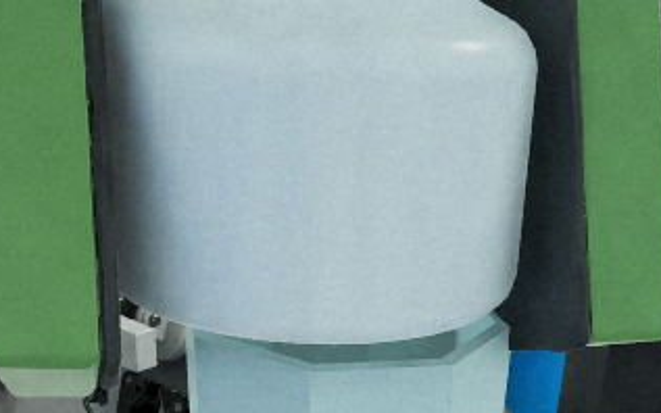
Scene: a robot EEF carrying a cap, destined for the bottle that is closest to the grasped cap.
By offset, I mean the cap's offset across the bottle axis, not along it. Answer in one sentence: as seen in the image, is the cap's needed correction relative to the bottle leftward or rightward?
Its needed correction is rightward.

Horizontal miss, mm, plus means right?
-3.1 mm
